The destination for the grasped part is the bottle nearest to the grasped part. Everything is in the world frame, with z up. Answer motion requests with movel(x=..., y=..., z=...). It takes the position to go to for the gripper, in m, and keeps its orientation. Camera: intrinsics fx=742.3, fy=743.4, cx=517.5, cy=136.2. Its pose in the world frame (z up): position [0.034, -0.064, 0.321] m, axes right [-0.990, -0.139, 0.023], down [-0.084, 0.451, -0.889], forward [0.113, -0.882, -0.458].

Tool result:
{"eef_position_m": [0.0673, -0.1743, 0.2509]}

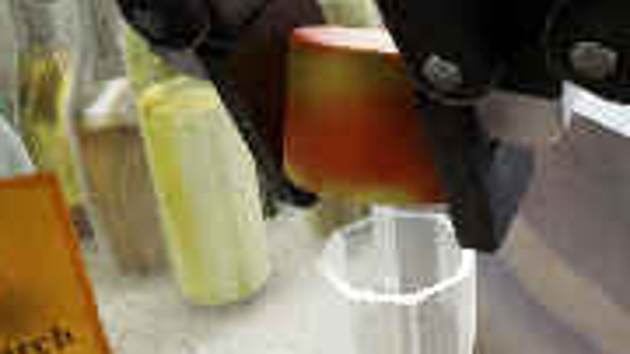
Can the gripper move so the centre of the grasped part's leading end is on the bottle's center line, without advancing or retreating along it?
movel(x=0.0627, y=-0.1675, z=0.2509)
